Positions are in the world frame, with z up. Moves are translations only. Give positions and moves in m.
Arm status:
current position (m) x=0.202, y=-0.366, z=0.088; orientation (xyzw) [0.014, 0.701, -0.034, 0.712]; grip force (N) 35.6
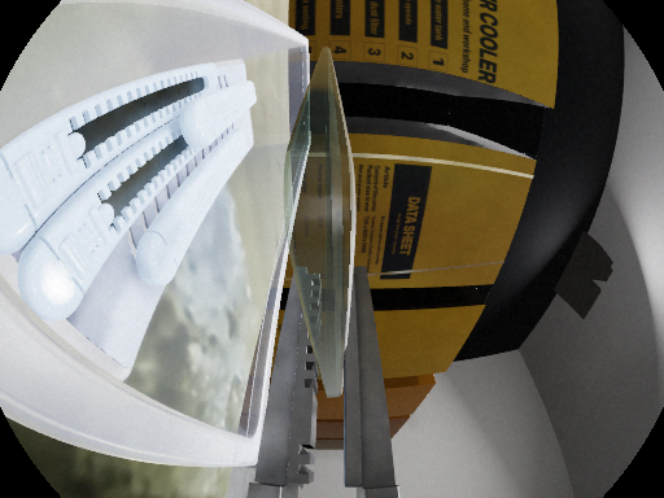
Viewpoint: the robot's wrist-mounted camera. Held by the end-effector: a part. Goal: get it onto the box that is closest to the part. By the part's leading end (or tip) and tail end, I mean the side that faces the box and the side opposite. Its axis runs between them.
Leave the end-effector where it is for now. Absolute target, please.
x=0.202, y=-0.366, z=0.088
